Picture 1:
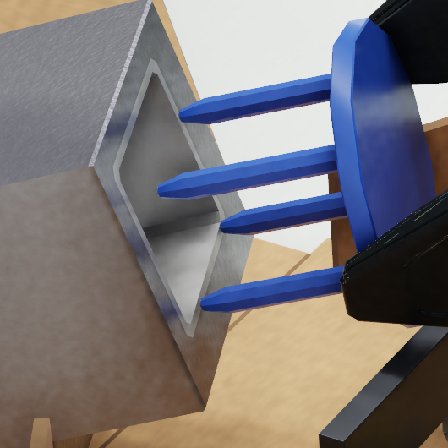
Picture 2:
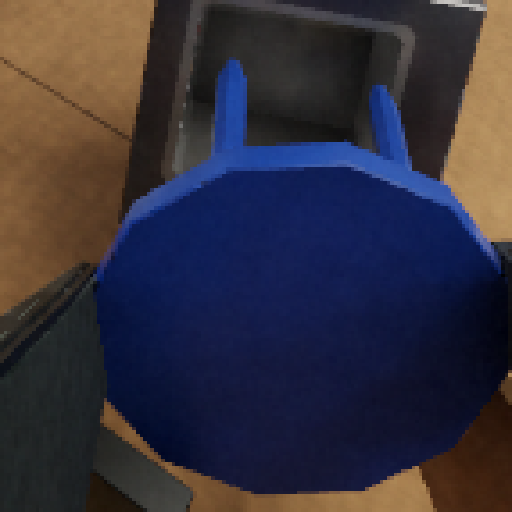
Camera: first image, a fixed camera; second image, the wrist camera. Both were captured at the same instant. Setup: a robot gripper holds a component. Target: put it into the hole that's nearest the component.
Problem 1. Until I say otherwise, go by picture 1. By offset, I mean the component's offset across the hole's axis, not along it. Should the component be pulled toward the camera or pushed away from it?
pulled
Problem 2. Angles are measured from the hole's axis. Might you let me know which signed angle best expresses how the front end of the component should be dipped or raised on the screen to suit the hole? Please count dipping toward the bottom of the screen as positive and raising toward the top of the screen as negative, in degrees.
+1.8°
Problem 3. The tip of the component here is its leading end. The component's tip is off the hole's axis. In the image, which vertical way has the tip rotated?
Up
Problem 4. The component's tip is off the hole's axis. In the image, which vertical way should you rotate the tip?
Down
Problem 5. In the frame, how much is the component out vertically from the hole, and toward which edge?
2.9 mm, toward the bottom edge
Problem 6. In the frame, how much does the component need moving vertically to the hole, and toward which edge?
2.9 mm, toward the top edge
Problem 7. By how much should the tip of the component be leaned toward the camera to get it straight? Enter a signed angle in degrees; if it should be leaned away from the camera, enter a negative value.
-3.5°
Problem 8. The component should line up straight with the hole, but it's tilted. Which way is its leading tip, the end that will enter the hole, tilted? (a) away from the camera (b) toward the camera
b
